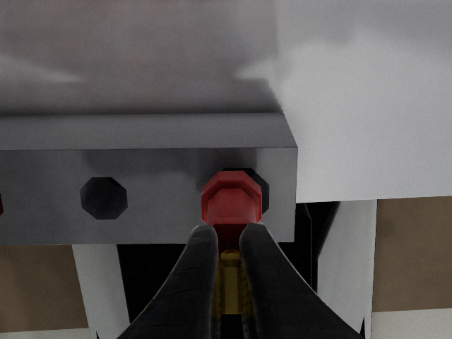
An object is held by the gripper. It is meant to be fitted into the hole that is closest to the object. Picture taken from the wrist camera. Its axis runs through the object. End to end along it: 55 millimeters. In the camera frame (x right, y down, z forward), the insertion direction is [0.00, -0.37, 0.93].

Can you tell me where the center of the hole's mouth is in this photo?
[237, 197]

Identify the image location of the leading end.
[231, 197]

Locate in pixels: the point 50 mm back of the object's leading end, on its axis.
[231, 279]

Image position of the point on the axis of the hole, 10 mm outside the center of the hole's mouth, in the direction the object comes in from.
[238, 210]

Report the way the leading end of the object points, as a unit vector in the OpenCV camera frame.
[0.01, -0.33, 0.94]

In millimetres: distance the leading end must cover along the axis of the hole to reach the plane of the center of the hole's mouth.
6.0 mm

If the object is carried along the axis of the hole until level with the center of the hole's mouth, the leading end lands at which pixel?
[231, 189]

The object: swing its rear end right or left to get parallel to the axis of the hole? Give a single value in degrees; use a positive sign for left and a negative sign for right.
-1

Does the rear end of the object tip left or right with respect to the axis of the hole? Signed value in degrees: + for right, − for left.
-1

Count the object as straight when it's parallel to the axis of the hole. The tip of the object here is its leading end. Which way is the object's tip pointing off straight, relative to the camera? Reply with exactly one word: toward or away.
away

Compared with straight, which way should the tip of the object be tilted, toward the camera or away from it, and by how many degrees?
Toward the camera, 2°

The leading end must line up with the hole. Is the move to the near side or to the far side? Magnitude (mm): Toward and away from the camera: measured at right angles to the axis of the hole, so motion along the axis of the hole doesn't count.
Far side, 2.9 mm

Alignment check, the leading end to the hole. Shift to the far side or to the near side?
Far side
